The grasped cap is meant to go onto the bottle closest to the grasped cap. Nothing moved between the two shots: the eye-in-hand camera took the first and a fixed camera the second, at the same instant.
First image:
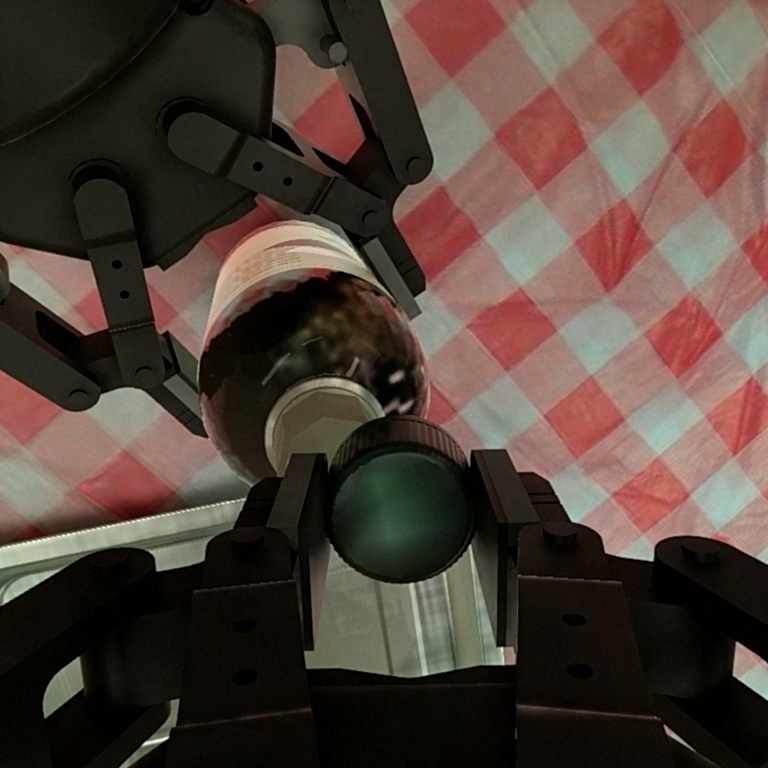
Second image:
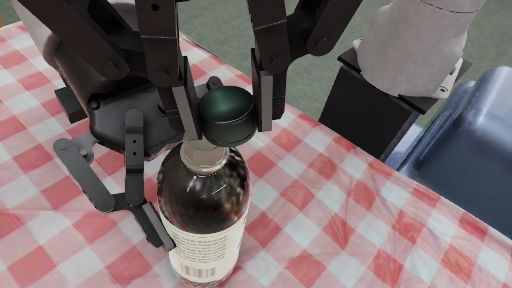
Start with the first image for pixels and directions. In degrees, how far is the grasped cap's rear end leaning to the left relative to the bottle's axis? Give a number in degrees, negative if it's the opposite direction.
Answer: 8
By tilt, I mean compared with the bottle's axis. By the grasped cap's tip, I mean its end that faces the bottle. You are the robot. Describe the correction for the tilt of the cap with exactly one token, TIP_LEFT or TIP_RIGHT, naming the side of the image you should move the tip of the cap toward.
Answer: TIP_LEFT
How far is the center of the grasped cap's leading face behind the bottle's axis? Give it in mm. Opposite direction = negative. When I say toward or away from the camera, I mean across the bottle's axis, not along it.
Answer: 5.2
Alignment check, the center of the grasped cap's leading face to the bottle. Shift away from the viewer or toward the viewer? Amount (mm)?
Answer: toward, 5.2 mm
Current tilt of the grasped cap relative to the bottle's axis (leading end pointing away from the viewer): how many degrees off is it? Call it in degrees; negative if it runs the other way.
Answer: 5
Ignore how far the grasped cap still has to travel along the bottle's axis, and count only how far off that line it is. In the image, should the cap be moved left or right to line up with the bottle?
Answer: Left
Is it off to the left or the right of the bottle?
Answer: right
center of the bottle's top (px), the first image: (333, 463)
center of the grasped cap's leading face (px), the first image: (399, 482)
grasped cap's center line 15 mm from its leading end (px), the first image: (401, 512)
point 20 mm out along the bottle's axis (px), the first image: (344, 505)
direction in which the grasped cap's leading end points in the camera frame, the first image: [0.00, -0.27, 0.96]
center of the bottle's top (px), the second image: (205, 134)
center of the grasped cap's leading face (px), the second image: (229, 126)
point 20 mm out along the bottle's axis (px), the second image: (205, 109)
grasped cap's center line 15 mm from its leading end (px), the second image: (226, 106)
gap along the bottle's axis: 8.3 mm
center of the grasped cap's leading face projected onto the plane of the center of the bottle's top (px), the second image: (228, 136)
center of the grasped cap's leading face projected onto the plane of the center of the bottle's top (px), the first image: (392, 465)
